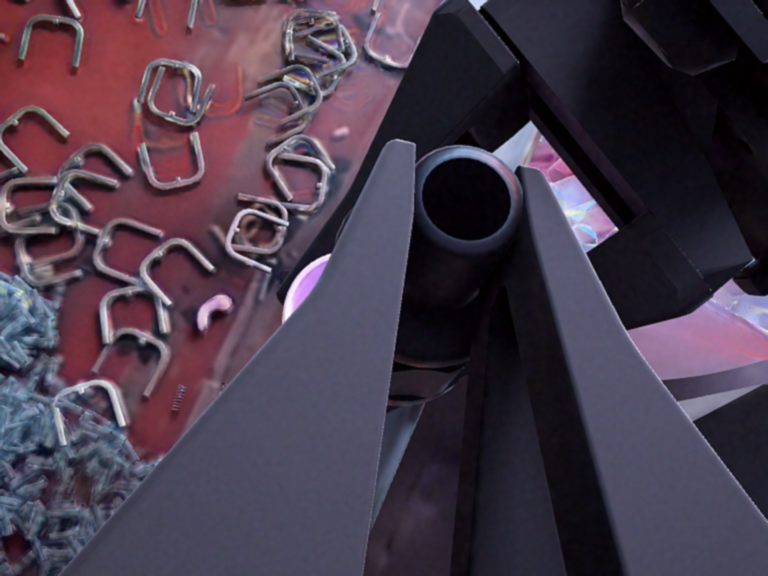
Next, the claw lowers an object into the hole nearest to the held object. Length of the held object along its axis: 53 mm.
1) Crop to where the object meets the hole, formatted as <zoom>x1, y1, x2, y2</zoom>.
<zoom>160, 130, 530, 500</zoom>
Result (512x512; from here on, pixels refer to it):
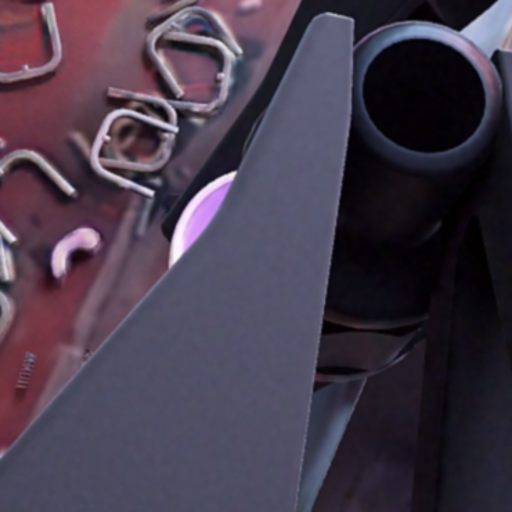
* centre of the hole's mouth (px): x=271, y=263
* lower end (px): x=329, y=274
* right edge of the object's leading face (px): x=437, y=277
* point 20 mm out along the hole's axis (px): x=285, y=236
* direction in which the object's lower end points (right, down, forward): [-0.14, 0.33, 0.94]
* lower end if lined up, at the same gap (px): x=297, y=214
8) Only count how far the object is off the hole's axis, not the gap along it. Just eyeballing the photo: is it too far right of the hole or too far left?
It's too far right.
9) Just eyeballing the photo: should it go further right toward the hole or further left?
It should go further left.
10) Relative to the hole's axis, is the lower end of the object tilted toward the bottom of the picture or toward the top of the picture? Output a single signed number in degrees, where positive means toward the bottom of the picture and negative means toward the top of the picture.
+6
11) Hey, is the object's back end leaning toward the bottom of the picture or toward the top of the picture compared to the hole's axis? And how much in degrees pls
6 degrees up
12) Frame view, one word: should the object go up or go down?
up
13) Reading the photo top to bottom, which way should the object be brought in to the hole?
Toward the top
